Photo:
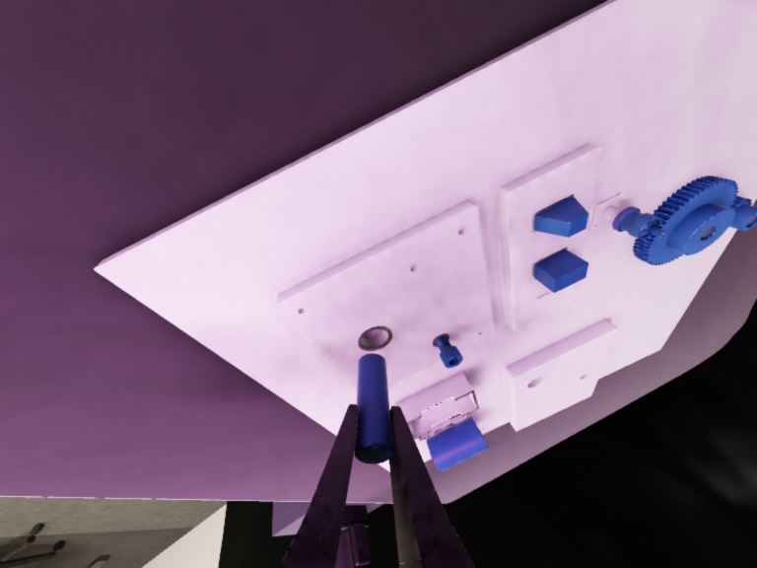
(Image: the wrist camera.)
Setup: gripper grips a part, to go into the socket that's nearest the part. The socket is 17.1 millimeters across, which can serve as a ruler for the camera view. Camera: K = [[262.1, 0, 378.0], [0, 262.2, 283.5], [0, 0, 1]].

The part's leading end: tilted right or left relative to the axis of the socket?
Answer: Right
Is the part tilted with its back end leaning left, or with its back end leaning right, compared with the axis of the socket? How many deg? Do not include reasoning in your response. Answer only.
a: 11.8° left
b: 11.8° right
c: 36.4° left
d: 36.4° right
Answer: a
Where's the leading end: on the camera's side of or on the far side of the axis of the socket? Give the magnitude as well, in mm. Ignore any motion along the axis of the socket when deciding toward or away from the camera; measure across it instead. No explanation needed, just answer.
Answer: 2.0 mm to the far side
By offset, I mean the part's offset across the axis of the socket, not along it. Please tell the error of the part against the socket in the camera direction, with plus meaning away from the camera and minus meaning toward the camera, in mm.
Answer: +2.0 mm
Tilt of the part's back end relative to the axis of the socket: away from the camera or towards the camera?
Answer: Towards
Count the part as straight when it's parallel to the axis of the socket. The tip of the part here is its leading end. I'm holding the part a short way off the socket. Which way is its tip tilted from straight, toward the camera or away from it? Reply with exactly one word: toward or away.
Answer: away
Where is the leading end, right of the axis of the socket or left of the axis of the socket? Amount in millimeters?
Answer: 6.2 mm left
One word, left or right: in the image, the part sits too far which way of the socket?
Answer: left
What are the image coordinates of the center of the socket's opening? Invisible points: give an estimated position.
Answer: [375, 339]
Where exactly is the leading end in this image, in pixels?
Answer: [372, 362]
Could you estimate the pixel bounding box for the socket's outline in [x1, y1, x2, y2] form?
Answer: [361, 329, 388, 348]
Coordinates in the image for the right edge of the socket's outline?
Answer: [388, 334]
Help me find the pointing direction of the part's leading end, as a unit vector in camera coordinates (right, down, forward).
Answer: [-0.04, -0.52, 0.86]
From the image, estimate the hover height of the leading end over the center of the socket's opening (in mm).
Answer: 13.8
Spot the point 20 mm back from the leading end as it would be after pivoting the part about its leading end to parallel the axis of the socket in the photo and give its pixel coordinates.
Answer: [381, 394]
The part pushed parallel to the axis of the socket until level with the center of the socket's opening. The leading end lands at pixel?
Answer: [366, 344]
